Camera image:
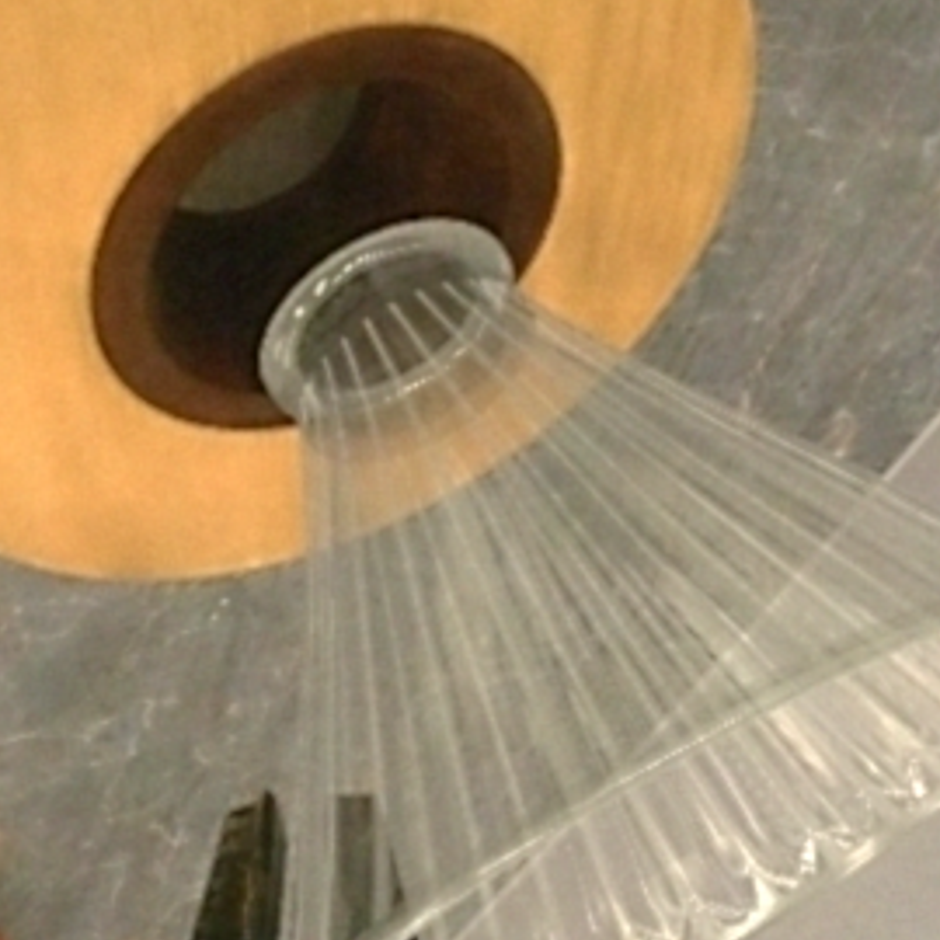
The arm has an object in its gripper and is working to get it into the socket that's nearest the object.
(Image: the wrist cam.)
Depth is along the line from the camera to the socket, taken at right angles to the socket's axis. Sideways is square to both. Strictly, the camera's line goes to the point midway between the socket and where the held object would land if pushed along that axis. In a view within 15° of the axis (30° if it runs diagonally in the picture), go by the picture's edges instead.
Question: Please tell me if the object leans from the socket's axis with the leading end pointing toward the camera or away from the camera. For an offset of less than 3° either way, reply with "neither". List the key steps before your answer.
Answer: If it were straight, the object would be seen about 50° from end-on
It's seen about 55° from end-on
Its back end leans 55 - 50 = 5° away from the camera, so its leading end points toward the camera
Final answer: toward
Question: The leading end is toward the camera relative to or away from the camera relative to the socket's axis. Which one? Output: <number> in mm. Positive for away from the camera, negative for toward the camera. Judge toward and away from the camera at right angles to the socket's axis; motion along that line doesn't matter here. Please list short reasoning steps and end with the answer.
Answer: Leading end at (384, 317), socket at (337, 245)
Gap along the axis ≈ 4.3 mm
Pushed straight in, it lands at (369, 295)
Its miss has a component of 59.4 px away from the camera
Scale that way ≈ 5.43 px/mm
Offset = 59.4 / 5.43 = 10.9 mm
Final answer: 10.9
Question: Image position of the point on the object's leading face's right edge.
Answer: (500, 246)
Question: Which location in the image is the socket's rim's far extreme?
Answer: (405, 346)
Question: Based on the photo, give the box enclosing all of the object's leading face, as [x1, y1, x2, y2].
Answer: [258, 215, 504, 409]
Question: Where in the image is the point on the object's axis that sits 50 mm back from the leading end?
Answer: (581, 645)
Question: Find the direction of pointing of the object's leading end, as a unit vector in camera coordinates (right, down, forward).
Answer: [-0.39, -0.82, 0.42]
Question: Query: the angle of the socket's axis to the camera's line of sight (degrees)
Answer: 47°
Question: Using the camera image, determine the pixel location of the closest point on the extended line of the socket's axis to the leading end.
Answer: (352, 267)
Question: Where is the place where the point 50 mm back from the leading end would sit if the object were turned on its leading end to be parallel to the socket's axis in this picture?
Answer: (585, 626)
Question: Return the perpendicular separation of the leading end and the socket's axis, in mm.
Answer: 10.9 mm
